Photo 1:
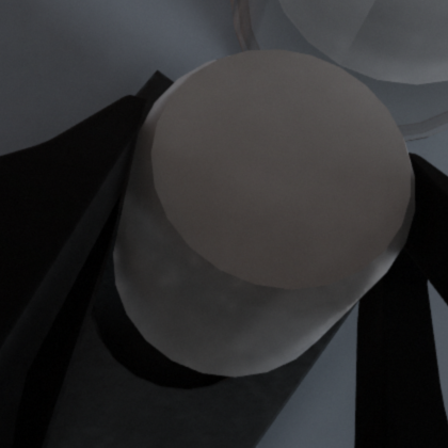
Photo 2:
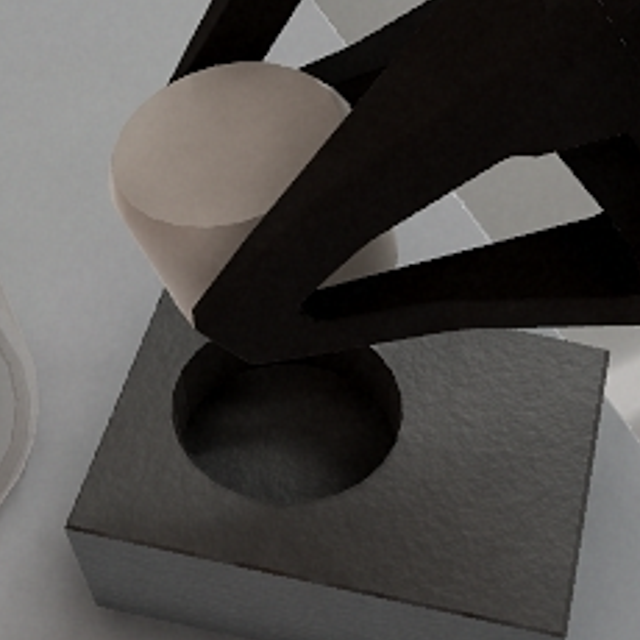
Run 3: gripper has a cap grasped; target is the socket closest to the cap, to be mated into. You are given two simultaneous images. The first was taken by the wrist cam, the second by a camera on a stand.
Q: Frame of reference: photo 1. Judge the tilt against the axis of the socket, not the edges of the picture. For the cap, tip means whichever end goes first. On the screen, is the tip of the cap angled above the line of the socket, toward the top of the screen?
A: No

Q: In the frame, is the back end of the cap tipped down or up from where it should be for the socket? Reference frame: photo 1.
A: up

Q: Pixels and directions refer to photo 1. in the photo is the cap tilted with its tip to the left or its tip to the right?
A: left

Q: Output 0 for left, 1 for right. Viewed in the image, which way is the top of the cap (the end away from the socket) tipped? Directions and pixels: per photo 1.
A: 1

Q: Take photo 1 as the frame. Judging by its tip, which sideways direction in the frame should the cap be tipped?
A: Right

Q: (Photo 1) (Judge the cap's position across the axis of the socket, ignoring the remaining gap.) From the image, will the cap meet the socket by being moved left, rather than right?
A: Yes

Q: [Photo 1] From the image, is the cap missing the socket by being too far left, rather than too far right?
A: No

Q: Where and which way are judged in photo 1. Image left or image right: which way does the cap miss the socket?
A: Image right

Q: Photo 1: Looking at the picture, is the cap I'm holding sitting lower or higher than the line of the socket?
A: lower
